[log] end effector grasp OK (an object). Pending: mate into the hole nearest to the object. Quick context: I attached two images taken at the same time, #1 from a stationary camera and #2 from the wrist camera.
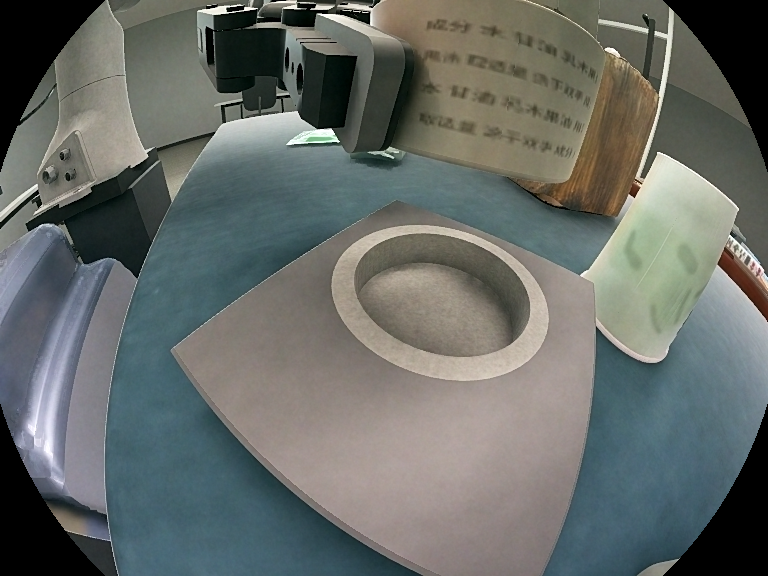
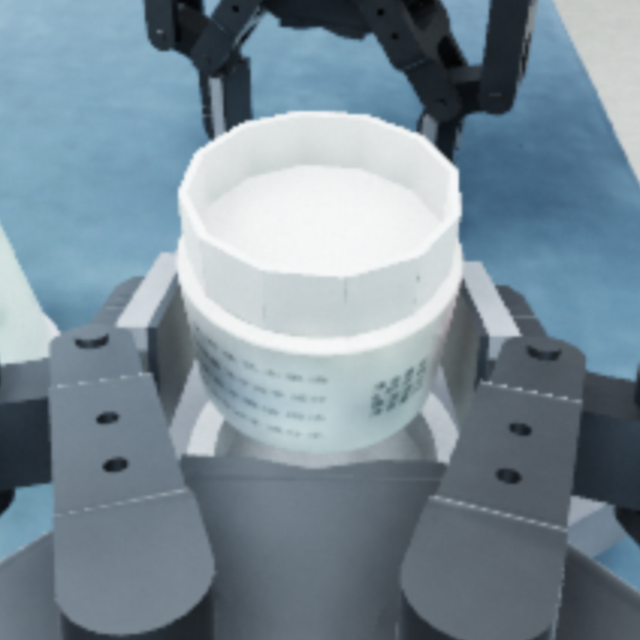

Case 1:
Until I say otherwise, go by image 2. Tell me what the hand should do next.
Shift the object 2.3 mm right and 4.3 mm farther from the camera. Then slide it straight in.
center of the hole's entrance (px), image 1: [446, 280]
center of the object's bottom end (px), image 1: [471, 146]
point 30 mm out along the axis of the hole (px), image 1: [470, 183]
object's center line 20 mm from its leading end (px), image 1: [484, 68]
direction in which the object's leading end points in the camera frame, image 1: [-0.07, 0.75, 0.66]
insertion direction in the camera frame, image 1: [-0.07, 0.74, 0.67]
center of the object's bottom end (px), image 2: [318, 356]
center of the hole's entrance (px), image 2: [325, 449]
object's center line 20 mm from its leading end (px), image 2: [319, 285]
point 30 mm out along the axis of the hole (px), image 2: [328, 366]
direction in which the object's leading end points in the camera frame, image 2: [-0.01, 0.78, 0.63]
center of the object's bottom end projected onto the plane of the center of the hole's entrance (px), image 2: [315, 464]
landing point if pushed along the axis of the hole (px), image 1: [443, 270]

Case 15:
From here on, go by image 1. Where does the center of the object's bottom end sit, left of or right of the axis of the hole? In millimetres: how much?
1.5 mm left
